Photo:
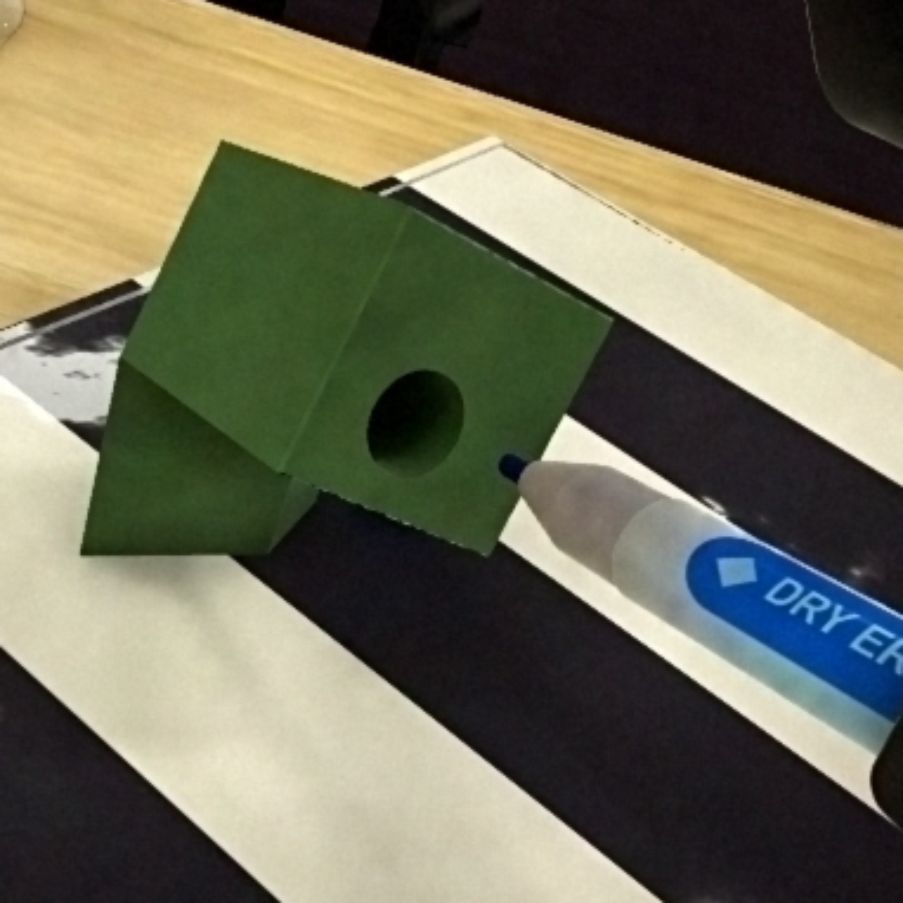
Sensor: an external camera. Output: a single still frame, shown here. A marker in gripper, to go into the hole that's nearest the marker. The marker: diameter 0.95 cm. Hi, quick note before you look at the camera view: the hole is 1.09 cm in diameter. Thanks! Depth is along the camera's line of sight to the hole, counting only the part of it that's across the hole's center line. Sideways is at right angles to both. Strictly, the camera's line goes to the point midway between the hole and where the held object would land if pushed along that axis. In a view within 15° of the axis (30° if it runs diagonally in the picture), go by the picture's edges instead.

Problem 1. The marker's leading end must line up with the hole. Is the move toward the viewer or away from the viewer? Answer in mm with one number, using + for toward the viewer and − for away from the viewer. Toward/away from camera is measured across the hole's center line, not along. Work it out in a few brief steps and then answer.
Leading end at (504, 462), hole at (416, 424)
Gap along the axis ≈ 4.1 mm
Pushed straight in, it lands at (480, 448)
Its miss has a component of 67.5 px away from the viewer
Scale that way ≈ 8.03 px/mm
Offset = 67.5 / 8.03 = 8.4 mm
=> 8.4

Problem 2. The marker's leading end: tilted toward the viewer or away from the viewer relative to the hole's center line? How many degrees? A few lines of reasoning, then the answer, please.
If it were straight, the marker would be seen about 41° from end-on
It's seen about 42° from end-on
Its tail end leans 42 - 41 = 1° away from the viewer, so its leading end points toward the viewer
=> 1° toward

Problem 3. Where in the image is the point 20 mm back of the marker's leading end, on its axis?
(640, 540)

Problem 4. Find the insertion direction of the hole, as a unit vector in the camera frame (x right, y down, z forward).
[-0.41, -0.36, 0.84]

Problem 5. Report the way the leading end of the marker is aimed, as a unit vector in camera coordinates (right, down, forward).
[-0.42, -0.37, 0.83]

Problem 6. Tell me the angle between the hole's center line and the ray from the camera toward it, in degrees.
37
